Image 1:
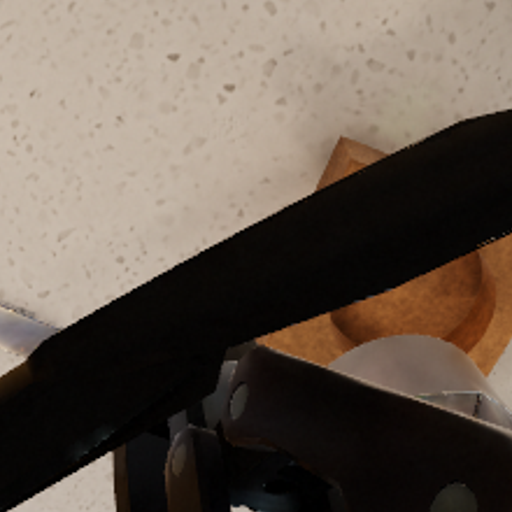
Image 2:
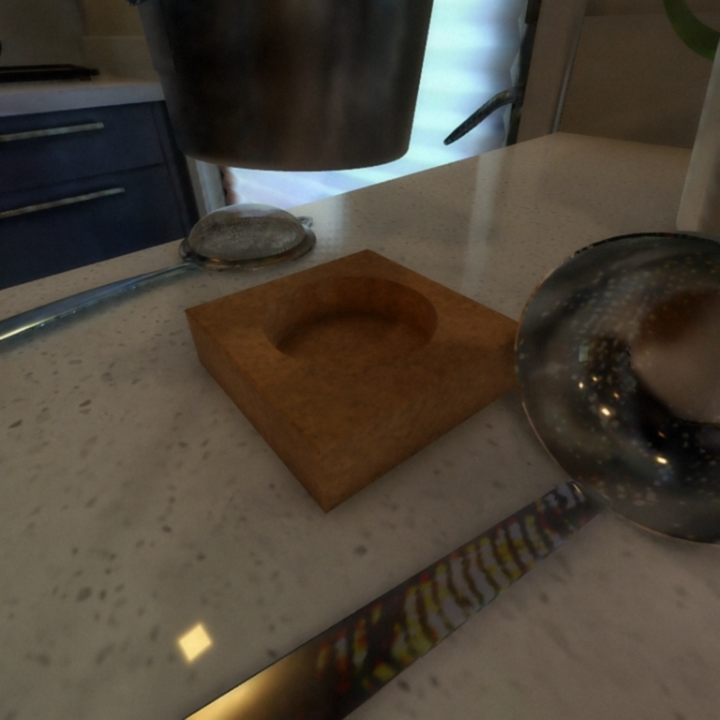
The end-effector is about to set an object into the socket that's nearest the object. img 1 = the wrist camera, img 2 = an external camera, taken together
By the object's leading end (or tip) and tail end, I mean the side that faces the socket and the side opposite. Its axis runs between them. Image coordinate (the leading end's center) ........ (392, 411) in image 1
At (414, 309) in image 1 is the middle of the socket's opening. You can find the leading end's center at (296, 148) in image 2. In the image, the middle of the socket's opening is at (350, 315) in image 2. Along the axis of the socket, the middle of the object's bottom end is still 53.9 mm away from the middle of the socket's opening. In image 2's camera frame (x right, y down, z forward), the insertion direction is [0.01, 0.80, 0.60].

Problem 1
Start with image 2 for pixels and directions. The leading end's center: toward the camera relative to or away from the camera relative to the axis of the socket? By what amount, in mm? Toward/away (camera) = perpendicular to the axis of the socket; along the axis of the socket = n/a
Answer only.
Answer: Toward, 14 mm

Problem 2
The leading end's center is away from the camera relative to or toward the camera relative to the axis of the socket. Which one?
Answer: Toward

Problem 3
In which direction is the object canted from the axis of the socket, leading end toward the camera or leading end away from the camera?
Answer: Toward

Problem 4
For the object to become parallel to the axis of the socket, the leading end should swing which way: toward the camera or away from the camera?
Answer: Away

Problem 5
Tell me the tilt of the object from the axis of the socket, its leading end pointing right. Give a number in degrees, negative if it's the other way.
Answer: -3

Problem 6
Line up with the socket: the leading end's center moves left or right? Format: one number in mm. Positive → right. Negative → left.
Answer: +12

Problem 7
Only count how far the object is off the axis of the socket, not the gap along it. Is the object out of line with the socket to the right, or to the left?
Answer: left
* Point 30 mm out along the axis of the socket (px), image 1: (436, 361)
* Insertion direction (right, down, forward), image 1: [-0.18, -0.56, 0.81]
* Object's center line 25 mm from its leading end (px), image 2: (290, 9)
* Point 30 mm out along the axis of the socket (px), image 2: (347, 226)
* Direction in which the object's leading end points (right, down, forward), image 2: [-0.03, 0.82, 0.57]
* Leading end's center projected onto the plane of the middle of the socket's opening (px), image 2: (314, 342)
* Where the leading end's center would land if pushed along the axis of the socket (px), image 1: (359, 307)

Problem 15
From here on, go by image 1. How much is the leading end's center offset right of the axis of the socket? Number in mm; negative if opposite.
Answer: -17

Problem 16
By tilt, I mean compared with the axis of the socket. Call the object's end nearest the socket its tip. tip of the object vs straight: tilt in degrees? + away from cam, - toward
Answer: -2°

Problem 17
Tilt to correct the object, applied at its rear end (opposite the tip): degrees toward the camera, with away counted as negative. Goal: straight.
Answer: 2°
